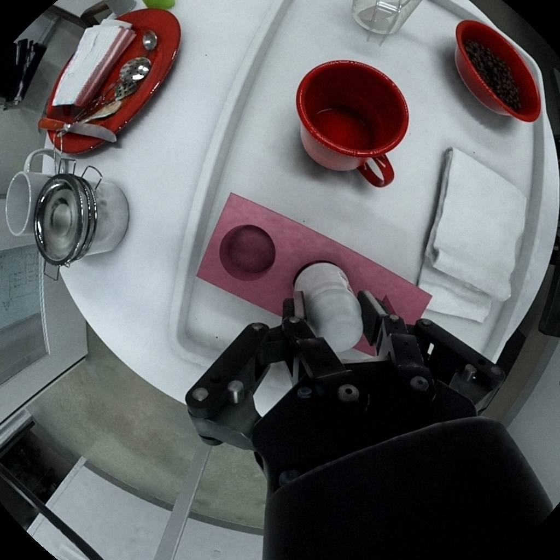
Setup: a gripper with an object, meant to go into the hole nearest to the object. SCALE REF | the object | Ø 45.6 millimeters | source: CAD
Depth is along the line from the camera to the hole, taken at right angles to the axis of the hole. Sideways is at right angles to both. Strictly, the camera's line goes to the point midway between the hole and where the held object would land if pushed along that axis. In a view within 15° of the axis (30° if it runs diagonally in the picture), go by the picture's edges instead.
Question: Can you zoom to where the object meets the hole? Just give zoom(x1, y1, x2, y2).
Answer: zoom(250, 230, 380, 360)
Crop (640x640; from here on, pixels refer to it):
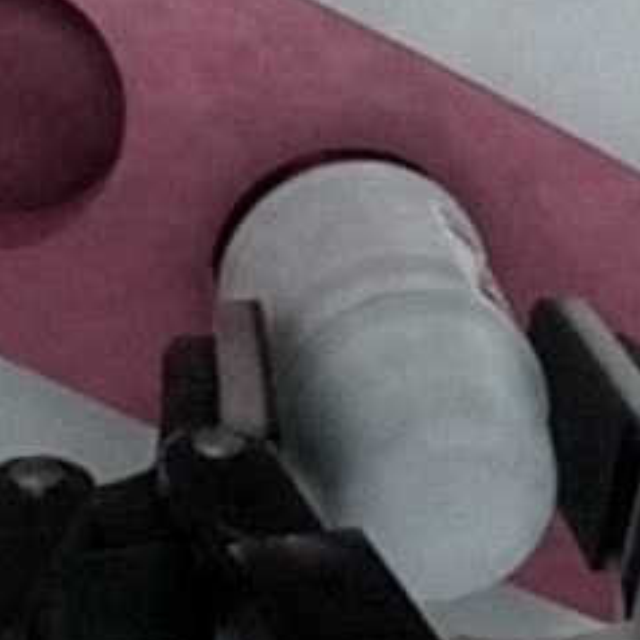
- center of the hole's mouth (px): [346, 285]
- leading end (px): [353, 291]
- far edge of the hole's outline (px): [398, 403]
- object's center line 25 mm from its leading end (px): [378, 352]
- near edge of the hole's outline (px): [290, 160]
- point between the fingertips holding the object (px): [393, 360]
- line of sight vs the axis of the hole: 16.2°
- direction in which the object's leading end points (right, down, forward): [0.01, -0.33, 0.94]
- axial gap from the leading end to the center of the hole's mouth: 6 mm
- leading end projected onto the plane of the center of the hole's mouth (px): [348, 281]
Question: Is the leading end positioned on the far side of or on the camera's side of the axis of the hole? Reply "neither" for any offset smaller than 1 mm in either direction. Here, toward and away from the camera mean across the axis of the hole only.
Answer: neither
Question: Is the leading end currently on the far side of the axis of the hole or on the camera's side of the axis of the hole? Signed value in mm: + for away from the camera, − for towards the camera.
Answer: 0
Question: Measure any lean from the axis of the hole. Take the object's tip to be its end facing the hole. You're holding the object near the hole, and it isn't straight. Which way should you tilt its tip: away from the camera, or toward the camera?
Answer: away
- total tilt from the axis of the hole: 6.7°
